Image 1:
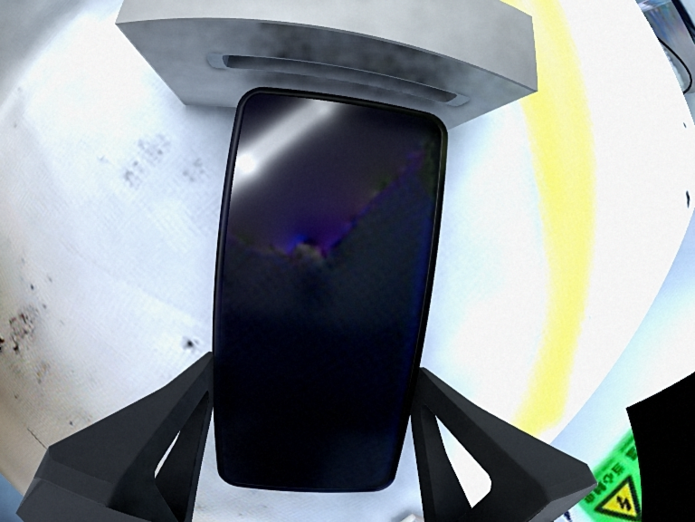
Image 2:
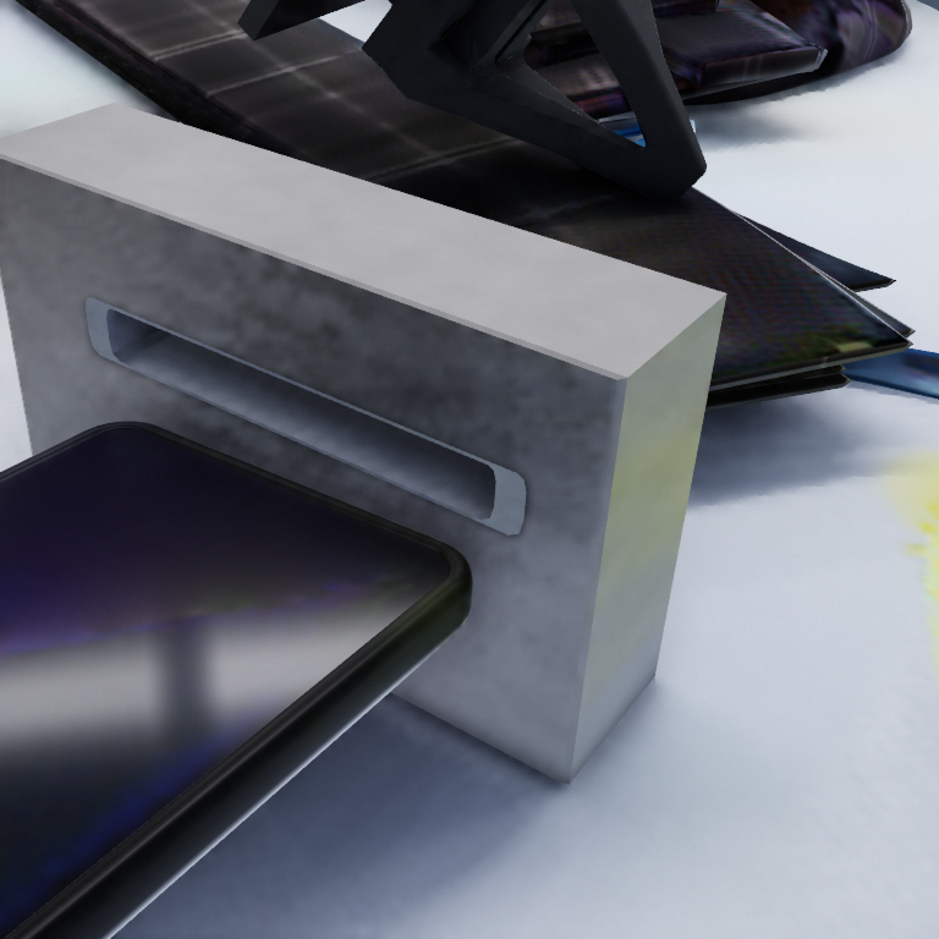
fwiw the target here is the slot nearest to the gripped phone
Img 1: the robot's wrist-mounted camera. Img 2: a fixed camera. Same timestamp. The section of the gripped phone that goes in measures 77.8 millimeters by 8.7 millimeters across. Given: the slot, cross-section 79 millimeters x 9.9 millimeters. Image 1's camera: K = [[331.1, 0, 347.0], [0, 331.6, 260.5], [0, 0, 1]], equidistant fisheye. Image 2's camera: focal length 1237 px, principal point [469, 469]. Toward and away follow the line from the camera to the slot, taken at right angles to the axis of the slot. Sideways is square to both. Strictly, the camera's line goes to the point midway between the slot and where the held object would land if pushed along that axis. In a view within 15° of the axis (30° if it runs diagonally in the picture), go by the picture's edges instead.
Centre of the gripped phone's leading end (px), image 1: [347, 99]
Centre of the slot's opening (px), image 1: [343, 74]
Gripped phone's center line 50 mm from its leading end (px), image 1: [331, 234]
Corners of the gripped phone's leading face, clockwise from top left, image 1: [251, 83], [441, 113], [432, 120], [254, 93]
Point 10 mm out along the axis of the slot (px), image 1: [340, 101]
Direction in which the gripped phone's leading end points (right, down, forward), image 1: [0.12, -0.99, -0.07]
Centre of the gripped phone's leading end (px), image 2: [294, 498]
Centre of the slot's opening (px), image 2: [284, 407]
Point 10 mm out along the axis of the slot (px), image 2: [241, 434]
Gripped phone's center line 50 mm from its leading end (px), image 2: [41, 659]
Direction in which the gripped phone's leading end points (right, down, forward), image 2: [0.57, -0.41, 0.72]
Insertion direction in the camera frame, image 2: [0.55, -0.45, 0.70]
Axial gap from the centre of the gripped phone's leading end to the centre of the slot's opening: 3 mm
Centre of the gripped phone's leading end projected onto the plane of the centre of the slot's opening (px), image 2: [308, 488]
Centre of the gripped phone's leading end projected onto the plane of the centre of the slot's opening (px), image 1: [348, 90]

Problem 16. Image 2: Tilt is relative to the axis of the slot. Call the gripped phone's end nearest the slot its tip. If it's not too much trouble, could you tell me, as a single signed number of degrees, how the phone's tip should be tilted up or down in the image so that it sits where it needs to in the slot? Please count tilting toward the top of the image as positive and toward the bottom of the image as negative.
+2°

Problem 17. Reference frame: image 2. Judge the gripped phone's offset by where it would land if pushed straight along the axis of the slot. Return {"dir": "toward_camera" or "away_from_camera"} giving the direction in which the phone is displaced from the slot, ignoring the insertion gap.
{"dir": "away_from_camera"}

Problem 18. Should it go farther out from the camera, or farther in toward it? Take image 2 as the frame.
Farther in toward the camera, 6 mm.

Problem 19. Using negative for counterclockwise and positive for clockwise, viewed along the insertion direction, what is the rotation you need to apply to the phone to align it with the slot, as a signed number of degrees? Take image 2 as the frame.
+4°

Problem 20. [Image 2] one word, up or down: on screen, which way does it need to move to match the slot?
up

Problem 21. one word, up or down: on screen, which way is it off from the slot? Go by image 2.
down

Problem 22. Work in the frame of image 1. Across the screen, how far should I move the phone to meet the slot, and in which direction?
2 mm to the left

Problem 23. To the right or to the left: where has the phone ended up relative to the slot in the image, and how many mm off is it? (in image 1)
To the right, 2 mm
